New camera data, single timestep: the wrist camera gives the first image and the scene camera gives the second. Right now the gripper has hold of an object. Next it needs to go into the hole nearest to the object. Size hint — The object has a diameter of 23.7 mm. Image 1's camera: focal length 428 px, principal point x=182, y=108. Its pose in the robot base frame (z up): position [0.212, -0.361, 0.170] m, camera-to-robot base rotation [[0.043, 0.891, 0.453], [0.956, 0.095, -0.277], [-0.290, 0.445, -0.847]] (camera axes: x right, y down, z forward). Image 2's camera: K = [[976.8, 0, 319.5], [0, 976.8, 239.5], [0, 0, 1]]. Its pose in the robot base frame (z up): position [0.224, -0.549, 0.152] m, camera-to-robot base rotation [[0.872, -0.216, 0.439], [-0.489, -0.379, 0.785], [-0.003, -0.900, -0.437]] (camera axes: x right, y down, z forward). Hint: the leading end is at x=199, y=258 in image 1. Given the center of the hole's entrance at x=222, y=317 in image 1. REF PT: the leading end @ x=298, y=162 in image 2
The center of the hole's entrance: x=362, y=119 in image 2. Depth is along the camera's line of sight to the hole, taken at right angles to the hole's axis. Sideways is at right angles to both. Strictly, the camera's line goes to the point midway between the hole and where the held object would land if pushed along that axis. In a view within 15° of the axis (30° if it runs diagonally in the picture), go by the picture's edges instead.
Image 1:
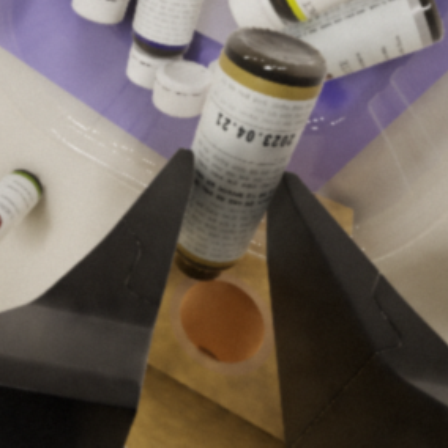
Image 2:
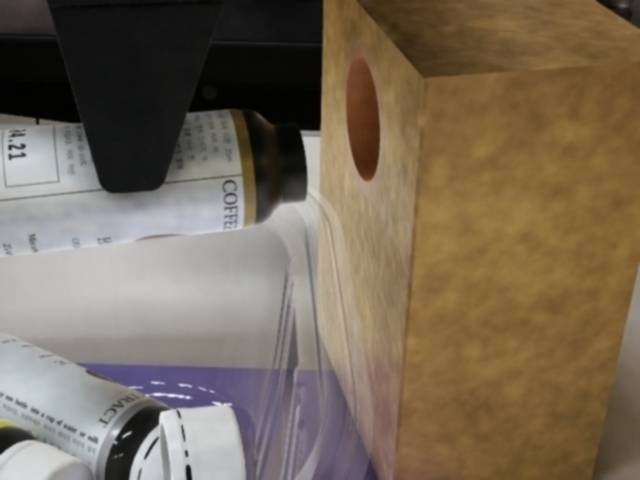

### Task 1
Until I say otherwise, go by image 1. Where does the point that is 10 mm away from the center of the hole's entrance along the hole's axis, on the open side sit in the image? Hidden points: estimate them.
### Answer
x=231, y=298
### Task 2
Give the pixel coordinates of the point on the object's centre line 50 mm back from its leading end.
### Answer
x=251, y=120
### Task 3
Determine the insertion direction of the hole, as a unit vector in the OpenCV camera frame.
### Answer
[-0.22, 0.83, 0.51]
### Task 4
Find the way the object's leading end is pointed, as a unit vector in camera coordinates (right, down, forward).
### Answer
[-0.23, 0.84, 0.50]
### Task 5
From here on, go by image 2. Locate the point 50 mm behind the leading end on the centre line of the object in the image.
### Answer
x=41, y=189
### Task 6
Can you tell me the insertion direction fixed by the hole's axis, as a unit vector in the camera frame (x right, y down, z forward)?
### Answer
[0.97, -0.10, 0.21]
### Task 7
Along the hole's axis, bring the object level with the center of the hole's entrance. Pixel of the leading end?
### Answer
x=378, y=155
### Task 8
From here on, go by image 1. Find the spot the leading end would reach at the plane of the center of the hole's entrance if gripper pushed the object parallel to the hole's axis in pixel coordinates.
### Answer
x=186, y=292
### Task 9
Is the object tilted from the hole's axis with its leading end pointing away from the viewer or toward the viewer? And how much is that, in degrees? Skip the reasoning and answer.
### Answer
Toward, 1 degree
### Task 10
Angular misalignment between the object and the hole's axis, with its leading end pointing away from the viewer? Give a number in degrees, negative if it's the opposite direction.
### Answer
-1
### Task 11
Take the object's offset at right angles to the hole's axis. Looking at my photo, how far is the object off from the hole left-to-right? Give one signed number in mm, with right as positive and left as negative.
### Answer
-13.1 mm
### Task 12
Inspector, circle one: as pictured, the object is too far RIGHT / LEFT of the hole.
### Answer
Left
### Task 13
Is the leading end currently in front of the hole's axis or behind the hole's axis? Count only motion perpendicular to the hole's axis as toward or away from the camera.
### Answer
Behind
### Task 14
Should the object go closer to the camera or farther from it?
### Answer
Closer
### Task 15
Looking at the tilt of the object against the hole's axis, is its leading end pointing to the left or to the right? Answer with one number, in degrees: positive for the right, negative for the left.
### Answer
0
